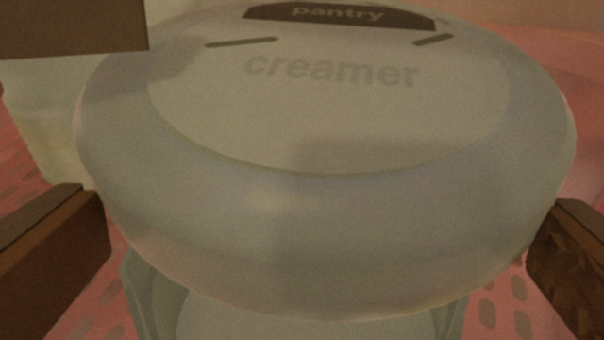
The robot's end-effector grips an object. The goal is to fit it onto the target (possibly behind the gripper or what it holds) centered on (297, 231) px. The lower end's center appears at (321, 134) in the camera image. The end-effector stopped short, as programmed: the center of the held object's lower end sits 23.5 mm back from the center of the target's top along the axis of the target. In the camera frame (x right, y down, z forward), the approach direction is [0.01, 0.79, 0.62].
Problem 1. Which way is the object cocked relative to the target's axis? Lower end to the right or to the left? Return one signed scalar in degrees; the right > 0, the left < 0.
-1
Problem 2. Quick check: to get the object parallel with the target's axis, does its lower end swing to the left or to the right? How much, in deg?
1 deg right
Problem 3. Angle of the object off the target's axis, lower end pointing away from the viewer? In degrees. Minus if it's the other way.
3
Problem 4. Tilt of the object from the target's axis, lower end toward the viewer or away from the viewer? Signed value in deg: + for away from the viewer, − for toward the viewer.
3
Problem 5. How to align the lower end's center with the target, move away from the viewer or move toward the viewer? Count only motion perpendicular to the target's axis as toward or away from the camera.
Toward
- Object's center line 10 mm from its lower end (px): (322, 94)
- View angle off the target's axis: 43 deg
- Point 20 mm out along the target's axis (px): (296, 165)
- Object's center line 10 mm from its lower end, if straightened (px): (322, 93)
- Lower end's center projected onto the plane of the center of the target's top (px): (319, 213)
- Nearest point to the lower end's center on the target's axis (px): (296, 151)
